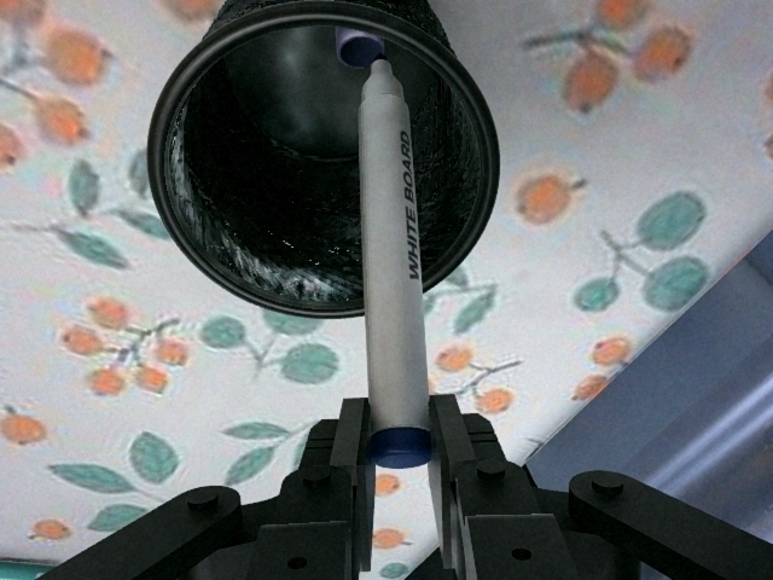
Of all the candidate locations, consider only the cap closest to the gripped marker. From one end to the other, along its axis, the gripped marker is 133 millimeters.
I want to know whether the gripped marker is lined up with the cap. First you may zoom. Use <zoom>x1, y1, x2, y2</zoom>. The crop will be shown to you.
<zoom>300, 0, 480, 180</zoom>
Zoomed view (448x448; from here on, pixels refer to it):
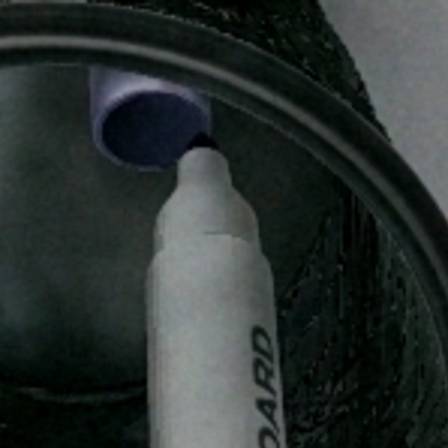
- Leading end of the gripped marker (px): (201, 136)
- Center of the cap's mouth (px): (152, 132)
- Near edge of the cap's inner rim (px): (148, 95)
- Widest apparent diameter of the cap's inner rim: 102 px
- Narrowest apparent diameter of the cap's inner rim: 69 px
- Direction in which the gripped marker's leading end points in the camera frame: [-0.04, -0.86, 0.51]
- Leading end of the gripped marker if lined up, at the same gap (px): (153, 155)
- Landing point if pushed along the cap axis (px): (199, 113)
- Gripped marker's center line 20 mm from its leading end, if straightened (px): (211, 266)

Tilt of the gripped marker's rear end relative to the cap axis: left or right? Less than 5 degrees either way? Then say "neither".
neither

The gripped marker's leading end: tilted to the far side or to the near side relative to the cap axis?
Far side

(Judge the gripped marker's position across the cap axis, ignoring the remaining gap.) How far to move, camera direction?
3 mm away from the camera.

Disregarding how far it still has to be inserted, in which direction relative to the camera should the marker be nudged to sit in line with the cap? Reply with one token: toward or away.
away
